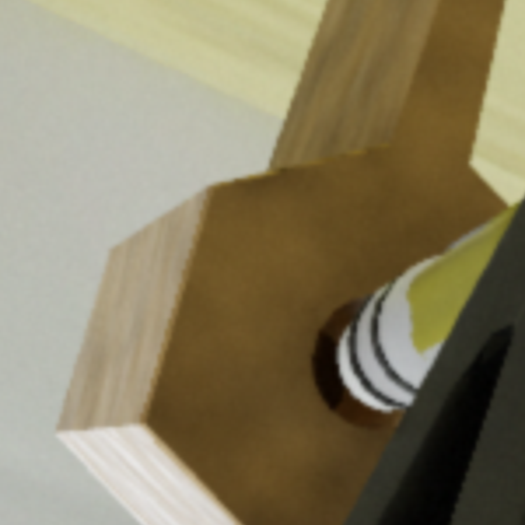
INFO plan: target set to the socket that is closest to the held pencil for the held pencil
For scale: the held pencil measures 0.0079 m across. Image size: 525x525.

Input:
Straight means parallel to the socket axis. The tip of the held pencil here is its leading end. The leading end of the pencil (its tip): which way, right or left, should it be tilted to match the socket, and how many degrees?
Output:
Right, 3.0°
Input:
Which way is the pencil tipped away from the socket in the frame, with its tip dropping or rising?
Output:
dropping
